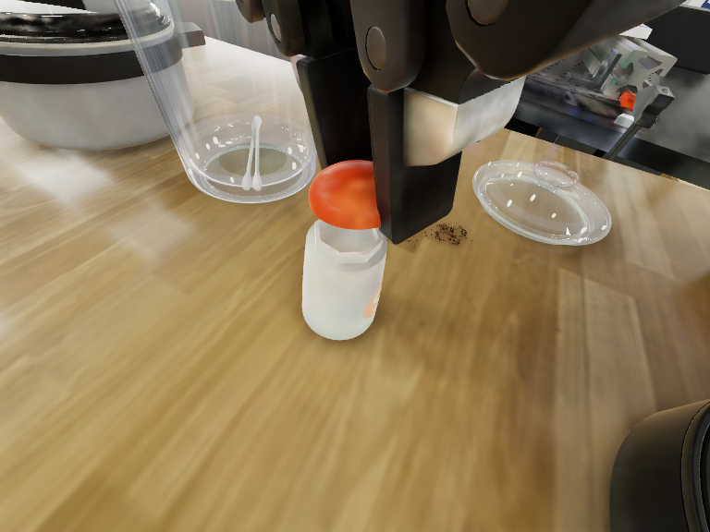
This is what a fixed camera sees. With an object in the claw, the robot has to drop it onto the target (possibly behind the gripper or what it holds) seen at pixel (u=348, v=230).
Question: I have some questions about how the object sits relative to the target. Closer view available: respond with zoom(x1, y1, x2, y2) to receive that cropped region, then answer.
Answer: zoom(270, 140, 420, 290)
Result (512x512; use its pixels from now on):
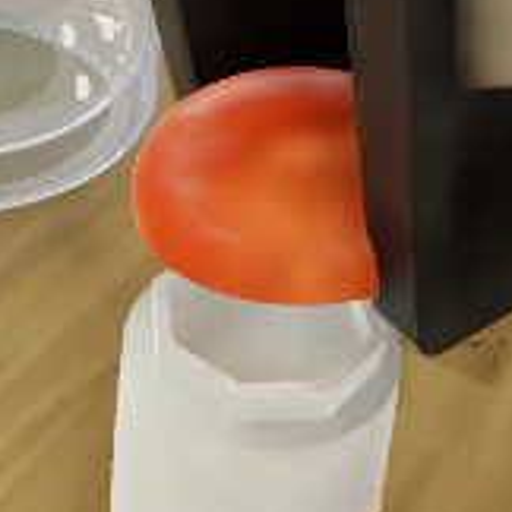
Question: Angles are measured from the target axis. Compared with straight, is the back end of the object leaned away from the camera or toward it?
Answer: Away from the camera
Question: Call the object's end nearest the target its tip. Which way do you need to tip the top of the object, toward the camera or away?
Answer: toward
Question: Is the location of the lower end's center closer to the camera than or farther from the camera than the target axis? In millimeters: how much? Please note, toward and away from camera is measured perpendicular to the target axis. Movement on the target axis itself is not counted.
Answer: Farther, 1 mm
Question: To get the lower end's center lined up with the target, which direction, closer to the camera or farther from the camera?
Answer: Closer
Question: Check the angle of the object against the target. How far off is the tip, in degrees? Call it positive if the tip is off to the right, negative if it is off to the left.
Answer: +6°
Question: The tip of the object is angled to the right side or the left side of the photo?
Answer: It is angled to the right side.
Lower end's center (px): [299, 209]
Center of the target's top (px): [268, 309]
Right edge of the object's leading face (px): [462, 217]
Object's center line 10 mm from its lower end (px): [301, 103]
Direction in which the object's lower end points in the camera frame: [-0.01, 0.71, 0.71]
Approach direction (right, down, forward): [-0.11, 0.64, 0.76]
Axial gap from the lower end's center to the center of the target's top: 12 mm
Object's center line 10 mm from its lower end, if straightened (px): [313, 109]
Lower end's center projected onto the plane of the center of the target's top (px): [285, 307]
